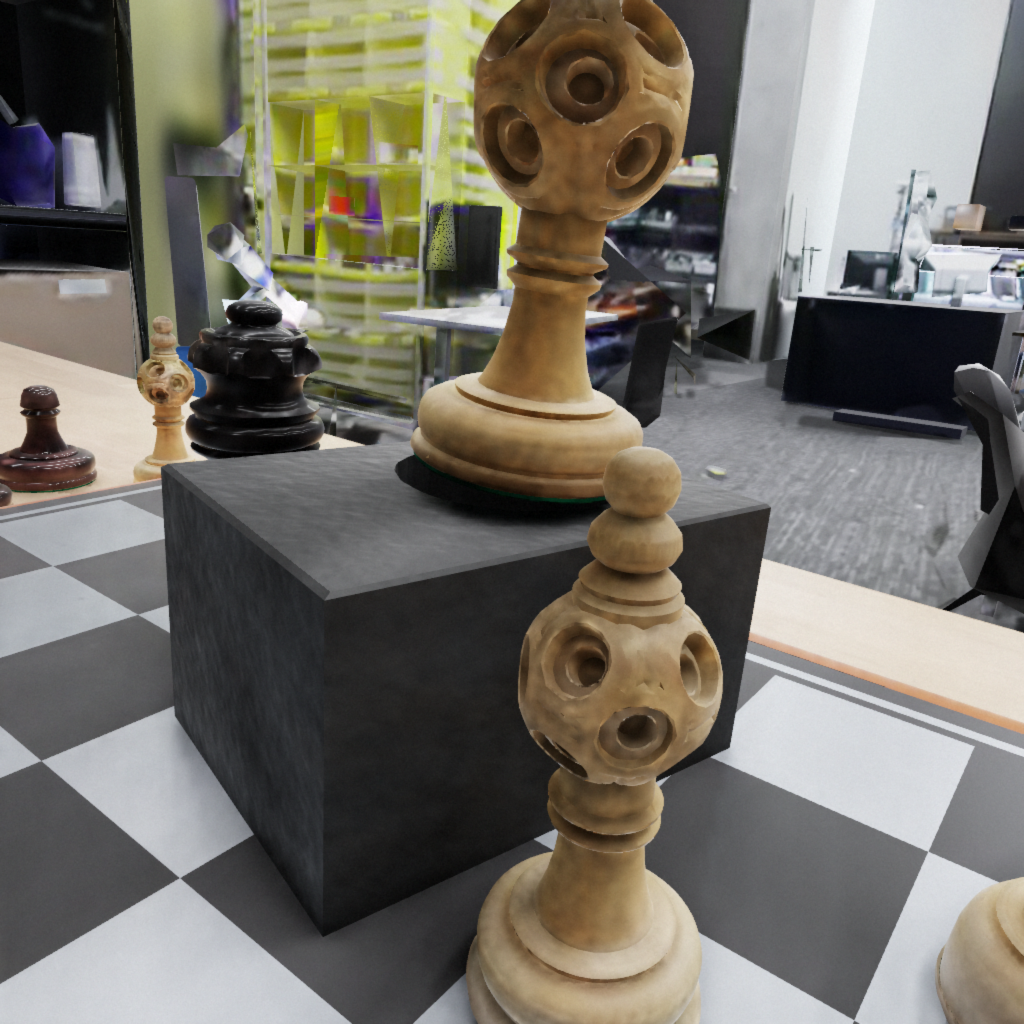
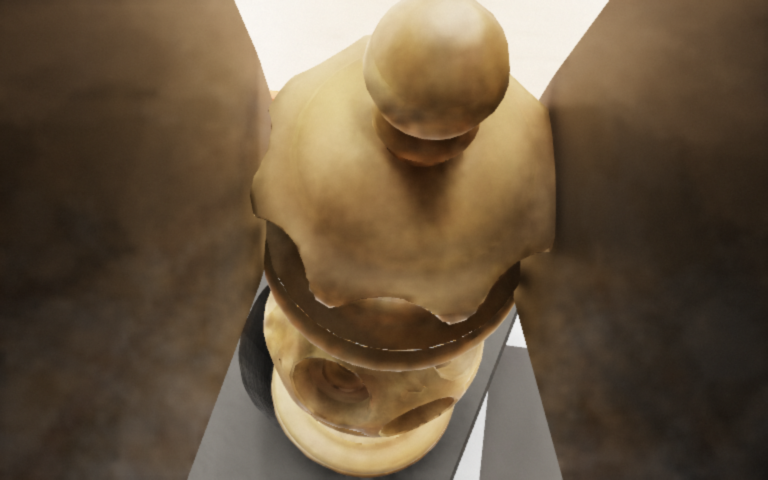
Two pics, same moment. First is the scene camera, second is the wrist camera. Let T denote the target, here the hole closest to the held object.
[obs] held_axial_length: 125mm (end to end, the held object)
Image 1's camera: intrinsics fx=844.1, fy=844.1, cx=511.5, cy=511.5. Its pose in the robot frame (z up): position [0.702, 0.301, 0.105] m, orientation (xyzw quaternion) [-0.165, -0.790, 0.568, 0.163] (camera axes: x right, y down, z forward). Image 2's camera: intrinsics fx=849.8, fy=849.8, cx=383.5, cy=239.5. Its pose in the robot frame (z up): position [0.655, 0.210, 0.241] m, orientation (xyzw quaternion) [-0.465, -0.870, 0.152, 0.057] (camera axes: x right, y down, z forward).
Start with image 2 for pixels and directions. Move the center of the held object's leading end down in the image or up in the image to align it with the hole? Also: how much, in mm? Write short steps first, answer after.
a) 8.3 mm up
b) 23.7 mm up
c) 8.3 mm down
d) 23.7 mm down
Leading end at [364, 382], hole at [336, 346]
Gap along the axis ≈ 4.5 mm
Pushed straight in, it lands at [365, 386]
Its miss has a component of 39.8 px down in the image
Scale that way ≈ 4.82 px/mm
Offset = 39.8 / 4.82 = 8.3 mm
Final answer: a
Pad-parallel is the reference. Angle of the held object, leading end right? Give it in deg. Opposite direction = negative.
0
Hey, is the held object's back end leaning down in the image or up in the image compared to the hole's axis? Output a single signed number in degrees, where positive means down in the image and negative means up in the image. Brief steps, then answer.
Leading end at [364, 382]
50 mm back along its center line: [371, 323]
If it were straight, that would be at [342, 327]
The difference has a component of 3.6 px up in the image
At about 6.8 px/mm, that's 3.6 / 6.8 = 0.5 mm
Its back end leans asin(0.5 / 50) = 1° that way, so its leading end points down in the image
Final answer: -1
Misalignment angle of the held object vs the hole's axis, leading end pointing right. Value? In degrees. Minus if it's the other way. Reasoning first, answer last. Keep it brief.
Leading end at [364, 382]
50 mm back along its center line: [371, 323]
If it were straight, that would be at [342, 327]
The difference has a component of 28.5 px right
At about 6.93 px/mm, that's 28.5 / 6.93 = 4.1 mm
Its back end leans asin(4.1 / 50) = 5° that way, so its leading end points left
Final answer: -5
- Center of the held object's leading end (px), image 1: [523, 464]
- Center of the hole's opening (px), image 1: [512, 474]
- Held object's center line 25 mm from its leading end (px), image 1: [548, 308]
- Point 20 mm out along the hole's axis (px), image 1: [521, 359]
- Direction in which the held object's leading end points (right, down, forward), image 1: [-0.15, 0.93, 0.33]
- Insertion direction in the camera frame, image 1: [-0.07, 0.95, 0.30]
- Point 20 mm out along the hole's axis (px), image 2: [326, 324]
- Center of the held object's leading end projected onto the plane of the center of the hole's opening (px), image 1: [521, 491]
